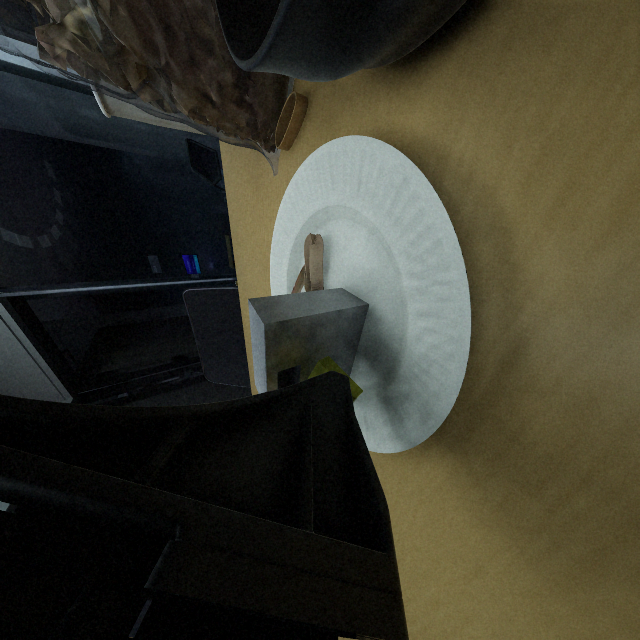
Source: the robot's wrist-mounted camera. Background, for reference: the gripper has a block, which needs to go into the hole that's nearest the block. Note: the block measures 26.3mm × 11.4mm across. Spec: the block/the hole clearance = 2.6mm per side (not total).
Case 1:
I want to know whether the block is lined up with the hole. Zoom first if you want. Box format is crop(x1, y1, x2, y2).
crop(240, 330, 370, 460)
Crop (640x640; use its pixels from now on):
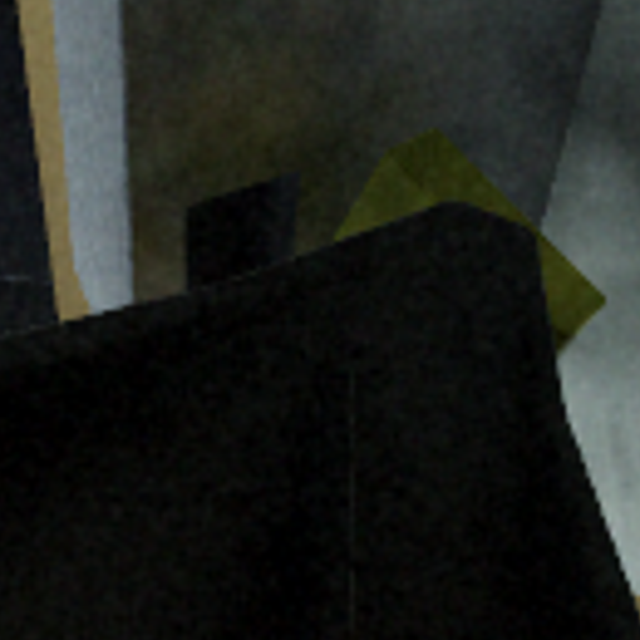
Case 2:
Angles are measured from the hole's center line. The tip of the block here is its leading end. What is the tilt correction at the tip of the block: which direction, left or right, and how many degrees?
Right, 6.4°
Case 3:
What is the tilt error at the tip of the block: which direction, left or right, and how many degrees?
Left, 6.4°
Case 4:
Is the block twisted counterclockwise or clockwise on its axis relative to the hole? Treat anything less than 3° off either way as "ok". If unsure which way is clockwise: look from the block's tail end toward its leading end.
clockwise
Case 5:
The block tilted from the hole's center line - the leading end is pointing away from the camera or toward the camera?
toward
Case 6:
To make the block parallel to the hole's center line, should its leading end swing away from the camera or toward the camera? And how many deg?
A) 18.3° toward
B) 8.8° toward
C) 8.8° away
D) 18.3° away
D
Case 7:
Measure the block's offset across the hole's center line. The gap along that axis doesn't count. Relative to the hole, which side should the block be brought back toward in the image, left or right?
Left
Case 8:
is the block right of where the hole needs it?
yes
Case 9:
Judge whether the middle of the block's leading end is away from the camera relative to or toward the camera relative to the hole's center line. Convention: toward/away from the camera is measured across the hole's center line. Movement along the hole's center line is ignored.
toward
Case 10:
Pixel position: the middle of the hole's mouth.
(241, 268)
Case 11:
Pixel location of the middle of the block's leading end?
(373, 198)
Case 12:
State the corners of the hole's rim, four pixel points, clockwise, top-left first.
(185, 207), (300, 169), (287, 319), (184, 362)
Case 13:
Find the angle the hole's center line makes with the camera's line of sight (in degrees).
54.0°
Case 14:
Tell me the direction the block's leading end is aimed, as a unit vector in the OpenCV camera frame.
[-0.66, -0.61, 0.43]
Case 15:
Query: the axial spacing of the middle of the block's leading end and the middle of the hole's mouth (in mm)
4.9 mm
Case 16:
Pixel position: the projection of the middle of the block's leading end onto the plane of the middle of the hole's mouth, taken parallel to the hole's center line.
(356, 175)
